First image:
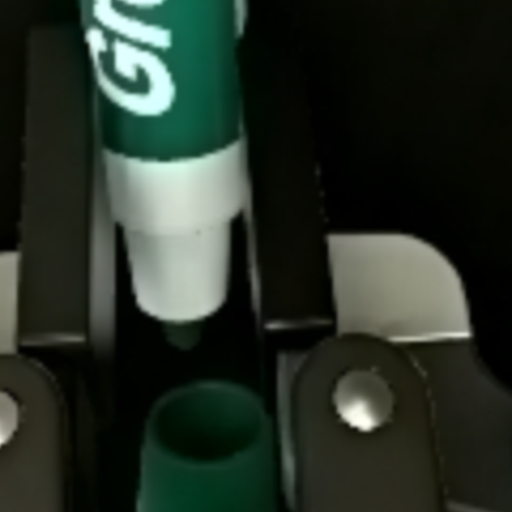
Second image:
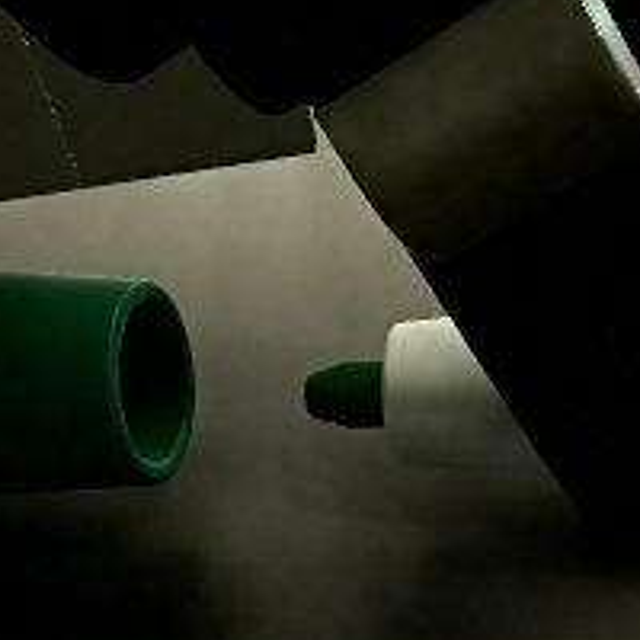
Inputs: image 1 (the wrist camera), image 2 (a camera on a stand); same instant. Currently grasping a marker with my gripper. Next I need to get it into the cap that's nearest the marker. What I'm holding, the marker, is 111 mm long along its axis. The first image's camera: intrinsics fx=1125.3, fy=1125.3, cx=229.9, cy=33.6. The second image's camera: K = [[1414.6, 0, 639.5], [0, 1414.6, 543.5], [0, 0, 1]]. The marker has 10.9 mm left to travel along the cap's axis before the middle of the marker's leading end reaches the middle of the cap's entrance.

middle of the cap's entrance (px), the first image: (209, 421)
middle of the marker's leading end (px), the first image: (184, 341)
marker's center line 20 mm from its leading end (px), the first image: (176, 203)
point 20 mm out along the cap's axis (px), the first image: (205, 289)
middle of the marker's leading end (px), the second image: (308, 395)
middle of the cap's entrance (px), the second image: (156, 382)
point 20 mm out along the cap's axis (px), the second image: (413, 379)
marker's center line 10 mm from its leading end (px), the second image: (434, 393)
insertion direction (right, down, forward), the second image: [-1.00, 0.00, 0.07]
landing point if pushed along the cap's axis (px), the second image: (173, 396)
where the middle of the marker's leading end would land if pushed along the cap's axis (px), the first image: (187, 410)
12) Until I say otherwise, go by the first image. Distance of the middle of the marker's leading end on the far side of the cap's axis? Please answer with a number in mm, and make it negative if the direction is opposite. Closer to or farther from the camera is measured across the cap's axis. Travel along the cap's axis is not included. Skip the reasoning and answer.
2.0
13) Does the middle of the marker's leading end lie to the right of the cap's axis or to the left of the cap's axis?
left
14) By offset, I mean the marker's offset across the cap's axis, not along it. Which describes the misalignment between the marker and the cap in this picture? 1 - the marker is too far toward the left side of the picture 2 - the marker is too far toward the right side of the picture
1
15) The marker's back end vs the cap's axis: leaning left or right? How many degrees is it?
1.0° left
